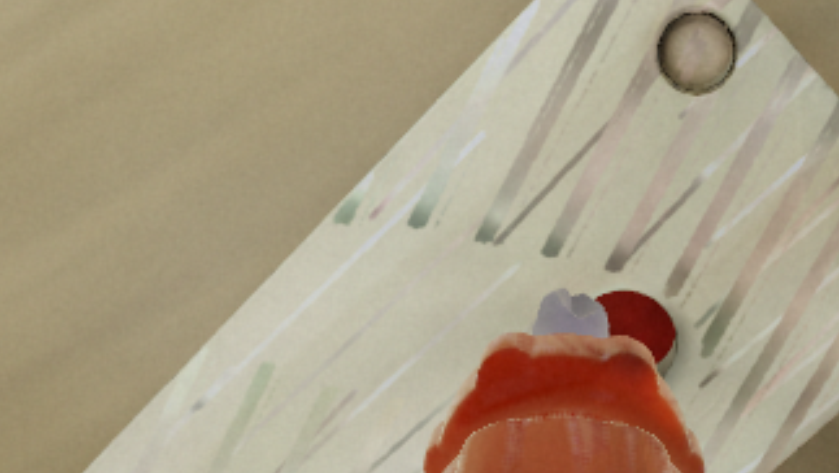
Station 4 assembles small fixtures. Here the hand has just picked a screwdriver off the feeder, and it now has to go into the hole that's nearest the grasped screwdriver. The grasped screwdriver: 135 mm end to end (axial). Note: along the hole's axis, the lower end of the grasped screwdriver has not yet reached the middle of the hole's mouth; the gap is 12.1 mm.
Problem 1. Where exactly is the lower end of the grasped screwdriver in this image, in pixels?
[568, 305]

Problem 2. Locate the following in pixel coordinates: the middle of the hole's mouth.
[624, 341]

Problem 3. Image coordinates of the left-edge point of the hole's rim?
[572, 341]

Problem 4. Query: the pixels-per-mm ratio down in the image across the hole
6.9

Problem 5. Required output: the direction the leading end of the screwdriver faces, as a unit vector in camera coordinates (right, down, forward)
[-0.06, -0.36, 0.93]

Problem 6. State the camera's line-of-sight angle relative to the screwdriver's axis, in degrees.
14

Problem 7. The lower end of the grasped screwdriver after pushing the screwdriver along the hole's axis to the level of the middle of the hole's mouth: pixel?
[574, 285]

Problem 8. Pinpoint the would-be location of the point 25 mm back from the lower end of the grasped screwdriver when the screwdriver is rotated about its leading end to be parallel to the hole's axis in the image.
[553, 355]

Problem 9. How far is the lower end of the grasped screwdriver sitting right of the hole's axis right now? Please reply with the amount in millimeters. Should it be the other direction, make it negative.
-6.8

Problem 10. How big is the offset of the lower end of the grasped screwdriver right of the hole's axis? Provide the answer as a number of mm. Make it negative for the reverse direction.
-6.8

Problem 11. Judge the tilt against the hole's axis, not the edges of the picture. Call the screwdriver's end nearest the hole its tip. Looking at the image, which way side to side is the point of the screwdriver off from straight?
Left

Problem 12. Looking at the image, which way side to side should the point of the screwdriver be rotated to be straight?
Right

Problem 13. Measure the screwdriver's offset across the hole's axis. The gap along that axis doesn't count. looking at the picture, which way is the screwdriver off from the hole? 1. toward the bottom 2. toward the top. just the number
2

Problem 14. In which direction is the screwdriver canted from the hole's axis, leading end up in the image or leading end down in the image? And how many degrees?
1° up
